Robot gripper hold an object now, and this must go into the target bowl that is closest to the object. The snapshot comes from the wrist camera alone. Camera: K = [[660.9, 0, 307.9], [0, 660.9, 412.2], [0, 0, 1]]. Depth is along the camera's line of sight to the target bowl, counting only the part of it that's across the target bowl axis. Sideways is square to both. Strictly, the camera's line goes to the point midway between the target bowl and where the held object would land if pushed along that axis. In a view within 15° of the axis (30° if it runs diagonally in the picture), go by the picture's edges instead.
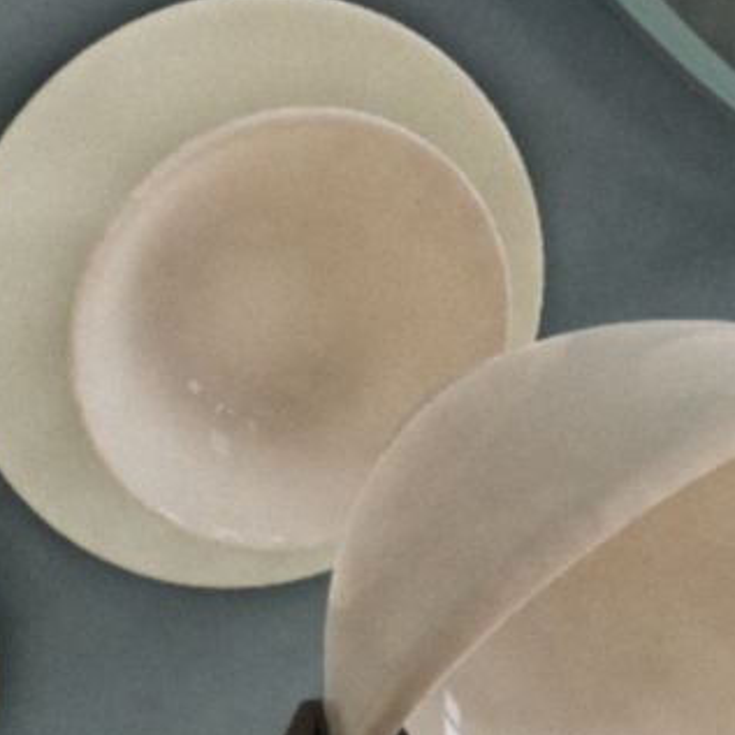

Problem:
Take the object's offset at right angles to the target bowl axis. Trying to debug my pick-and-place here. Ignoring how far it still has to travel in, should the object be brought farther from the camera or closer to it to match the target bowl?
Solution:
Closer
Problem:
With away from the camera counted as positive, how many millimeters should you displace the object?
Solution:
-23 mm
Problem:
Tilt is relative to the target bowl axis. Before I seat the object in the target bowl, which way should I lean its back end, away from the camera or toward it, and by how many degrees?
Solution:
Toward the camera, by 10.2 degrees.
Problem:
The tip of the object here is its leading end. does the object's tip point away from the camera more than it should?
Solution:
no
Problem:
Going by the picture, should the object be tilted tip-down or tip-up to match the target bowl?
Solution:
tip-down
